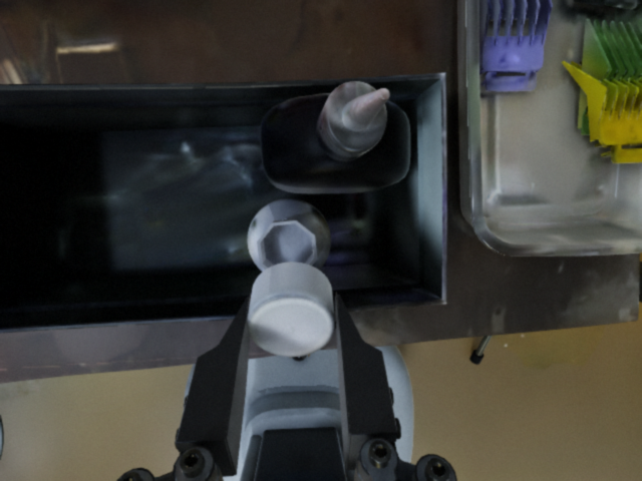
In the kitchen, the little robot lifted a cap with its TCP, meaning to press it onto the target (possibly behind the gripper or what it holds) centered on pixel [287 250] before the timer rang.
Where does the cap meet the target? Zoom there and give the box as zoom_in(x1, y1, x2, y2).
zoom_in(190, 170, 380, 360)
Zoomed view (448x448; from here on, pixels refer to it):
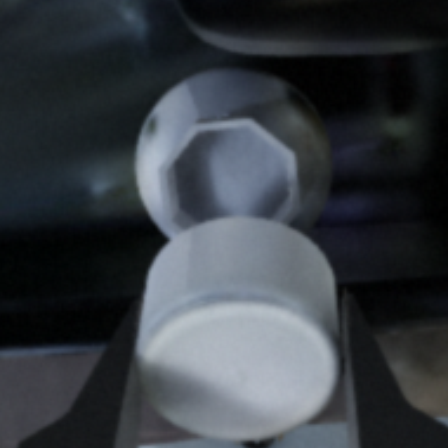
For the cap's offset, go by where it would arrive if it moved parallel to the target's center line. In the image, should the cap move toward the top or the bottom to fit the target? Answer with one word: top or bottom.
top
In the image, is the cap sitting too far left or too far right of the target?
Right
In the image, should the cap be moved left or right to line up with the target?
Left
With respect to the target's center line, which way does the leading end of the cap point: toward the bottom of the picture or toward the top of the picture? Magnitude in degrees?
up, 27.7°
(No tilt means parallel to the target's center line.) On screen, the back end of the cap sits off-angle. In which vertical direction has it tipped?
Down
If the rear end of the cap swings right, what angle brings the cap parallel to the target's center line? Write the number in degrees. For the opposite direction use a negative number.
-0.6
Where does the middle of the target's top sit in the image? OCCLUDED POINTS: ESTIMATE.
x=230, y=190
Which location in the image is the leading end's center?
x=242, y=291
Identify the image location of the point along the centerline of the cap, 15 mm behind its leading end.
x=242, y=357
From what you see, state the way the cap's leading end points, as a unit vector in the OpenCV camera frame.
[-0.06, -0.56, 0.82]
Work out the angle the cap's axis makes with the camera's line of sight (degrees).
42.1°
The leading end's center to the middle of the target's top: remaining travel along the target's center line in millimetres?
Hard to tell when looking along the axis: roughly 10 to 28 mm. A look from the side would settle it.
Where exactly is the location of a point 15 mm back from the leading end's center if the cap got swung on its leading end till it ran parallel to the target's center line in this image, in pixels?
x=241, y=316
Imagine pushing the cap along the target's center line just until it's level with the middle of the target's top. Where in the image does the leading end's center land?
x=243, y=267
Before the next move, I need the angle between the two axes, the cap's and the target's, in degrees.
27.7°
